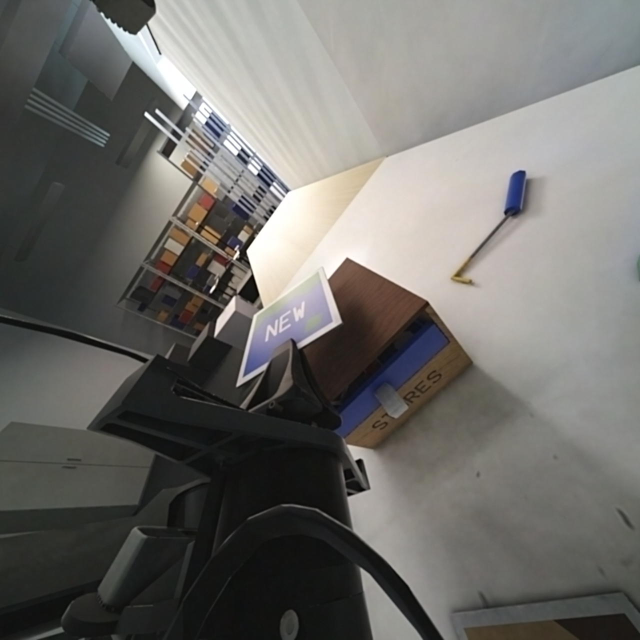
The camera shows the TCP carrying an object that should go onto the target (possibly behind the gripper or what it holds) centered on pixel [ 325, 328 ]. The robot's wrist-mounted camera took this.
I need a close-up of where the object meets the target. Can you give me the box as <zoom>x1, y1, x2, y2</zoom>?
<zoom>160, 200, 520, 560</zoom>
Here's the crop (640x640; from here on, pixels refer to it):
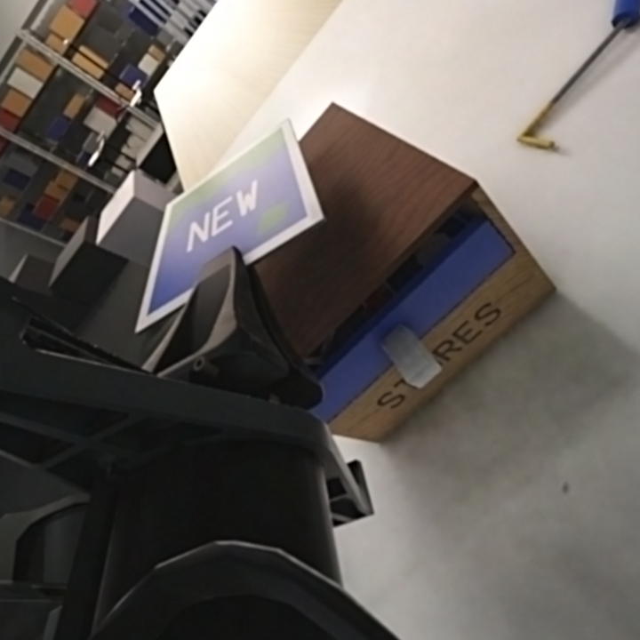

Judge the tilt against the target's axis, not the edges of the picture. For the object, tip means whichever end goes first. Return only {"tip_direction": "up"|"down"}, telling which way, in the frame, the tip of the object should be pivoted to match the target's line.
{"tip_direction": "up"}

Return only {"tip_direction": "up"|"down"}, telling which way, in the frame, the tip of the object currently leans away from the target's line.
{"tip_direction": "down"}

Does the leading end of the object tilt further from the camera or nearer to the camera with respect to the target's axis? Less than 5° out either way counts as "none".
none

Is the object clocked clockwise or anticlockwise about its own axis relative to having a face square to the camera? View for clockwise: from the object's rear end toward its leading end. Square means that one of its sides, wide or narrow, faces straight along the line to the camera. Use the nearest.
Clockwise

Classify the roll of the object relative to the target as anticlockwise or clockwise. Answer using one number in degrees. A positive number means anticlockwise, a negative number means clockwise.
-12

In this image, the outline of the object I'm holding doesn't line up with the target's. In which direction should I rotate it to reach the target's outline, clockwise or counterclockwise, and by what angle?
Counterclockwise, 12°.

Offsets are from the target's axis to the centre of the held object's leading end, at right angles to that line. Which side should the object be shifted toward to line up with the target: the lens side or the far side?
the lens side

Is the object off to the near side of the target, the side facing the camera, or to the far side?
far

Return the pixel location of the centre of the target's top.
[294, 228]

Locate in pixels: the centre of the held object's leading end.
[226, 212]

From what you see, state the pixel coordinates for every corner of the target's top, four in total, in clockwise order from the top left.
[333, 99], [478, 179], [237, 417], [202, 252]

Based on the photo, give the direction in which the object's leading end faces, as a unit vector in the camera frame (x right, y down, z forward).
[0.57, 0.62, 0.55]

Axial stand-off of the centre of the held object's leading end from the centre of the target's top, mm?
45 mm

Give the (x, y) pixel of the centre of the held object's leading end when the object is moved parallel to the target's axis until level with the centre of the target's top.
[277, 243]

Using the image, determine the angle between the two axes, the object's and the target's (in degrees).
11
